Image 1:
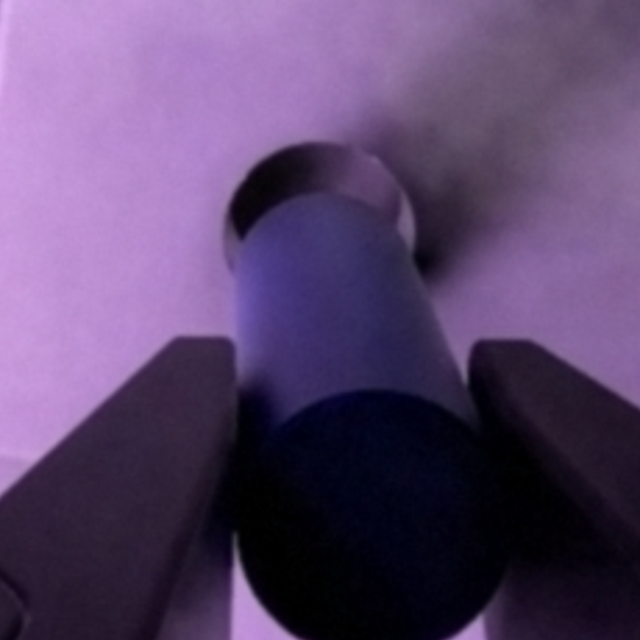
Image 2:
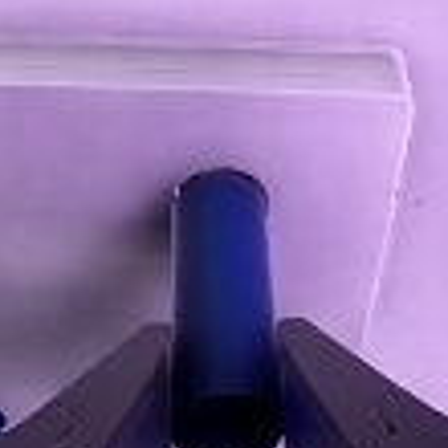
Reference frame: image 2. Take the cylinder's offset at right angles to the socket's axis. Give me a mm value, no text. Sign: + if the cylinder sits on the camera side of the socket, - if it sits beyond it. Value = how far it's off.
3.0

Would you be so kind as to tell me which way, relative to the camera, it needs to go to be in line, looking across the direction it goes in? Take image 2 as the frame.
Away from the camera
